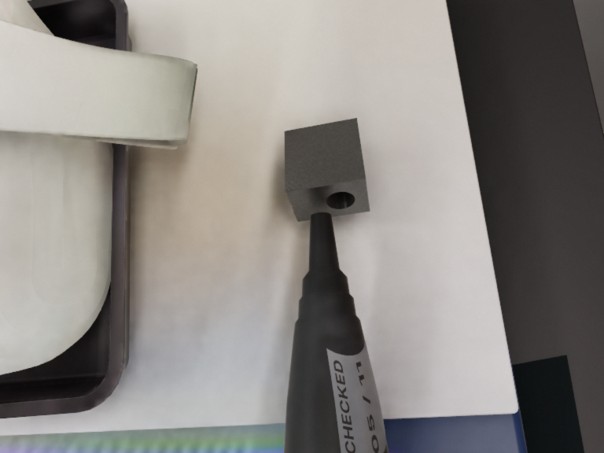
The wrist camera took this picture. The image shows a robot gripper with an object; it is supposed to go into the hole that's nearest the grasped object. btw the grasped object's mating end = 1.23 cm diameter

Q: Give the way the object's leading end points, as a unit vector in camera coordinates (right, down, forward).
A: [-0.04, -0.94, 0.33]

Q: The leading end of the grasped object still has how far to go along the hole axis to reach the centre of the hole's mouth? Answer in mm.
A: 5.9 mm

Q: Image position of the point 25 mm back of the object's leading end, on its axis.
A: [324, 268]

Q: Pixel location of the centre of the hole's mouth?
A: [340, 200]

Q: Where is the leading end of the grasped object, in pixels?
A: [320, 216]

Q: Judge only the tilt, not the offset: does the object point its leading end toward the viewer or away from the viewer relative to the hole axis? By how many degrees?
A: 14 degrees toward

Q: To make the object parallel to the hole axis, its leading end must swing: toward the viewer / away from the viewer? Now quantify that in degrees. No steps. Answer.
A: 14 degrees away

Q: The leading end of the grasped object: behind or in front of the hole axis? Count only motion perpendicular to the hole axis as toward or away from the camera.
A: Behind

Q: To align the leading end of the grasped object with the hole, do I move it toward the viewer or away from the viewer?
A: Toward

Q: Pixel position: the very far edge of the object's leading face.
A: [321, 219]

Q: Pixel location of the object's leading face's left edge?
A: [309, 216]

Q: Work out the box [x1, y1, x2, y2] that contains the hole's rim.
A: [326, 191, 355, 209]

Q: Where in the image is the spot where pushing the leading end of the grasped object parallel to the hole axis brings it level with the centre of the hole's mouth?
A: [320, 205]
